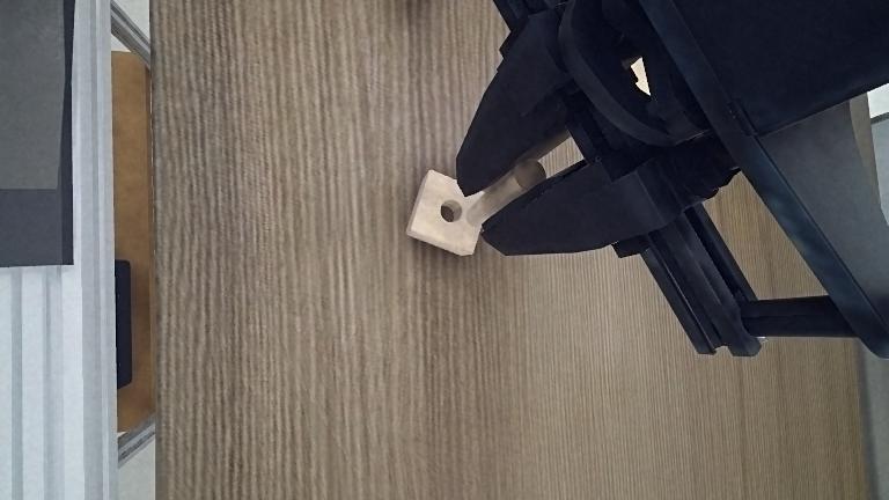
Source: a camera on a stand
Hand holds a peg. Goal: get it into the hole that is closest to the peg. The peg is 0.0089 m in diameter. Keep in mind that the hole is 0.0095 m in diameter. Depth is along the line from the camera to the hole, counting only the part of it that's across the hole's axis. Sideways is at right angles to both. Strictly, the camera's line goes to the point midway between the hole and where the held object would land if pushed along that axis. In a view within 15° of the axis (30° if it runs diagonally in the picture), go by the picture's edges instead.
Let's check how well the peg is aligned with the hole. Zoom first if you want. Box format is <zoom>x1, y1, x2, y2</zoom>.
<zoom>400, 140, 520, 260</zoom>
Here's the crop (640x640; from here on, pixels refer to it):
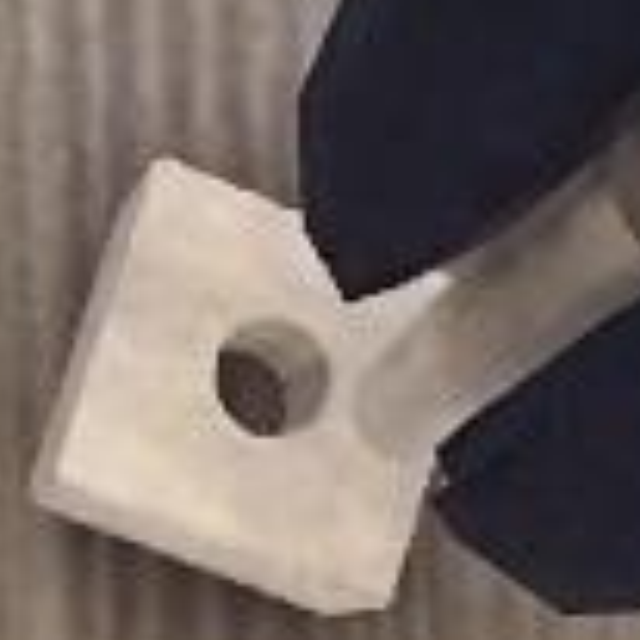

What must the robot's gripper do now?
Swing the peg's rear end 5 degrees toward the bottom of the picture, pivoting on its leading end. Move the peg 6.7 mm toward the top of the picture and 1.6 mm nearer to the camera. Then slide it straight in.
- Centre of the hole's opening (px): (274, 377)
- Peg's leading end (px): (407, 406)
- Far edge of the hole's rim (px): (324, 351)
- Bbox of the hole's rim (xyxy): [215, 319, 331, 435]
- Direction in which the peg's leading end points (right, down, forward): [-0.20, 0.13, 0.97]
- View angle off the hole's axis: 18 degrees
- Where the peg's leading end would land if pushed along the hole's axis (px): (329, 440)
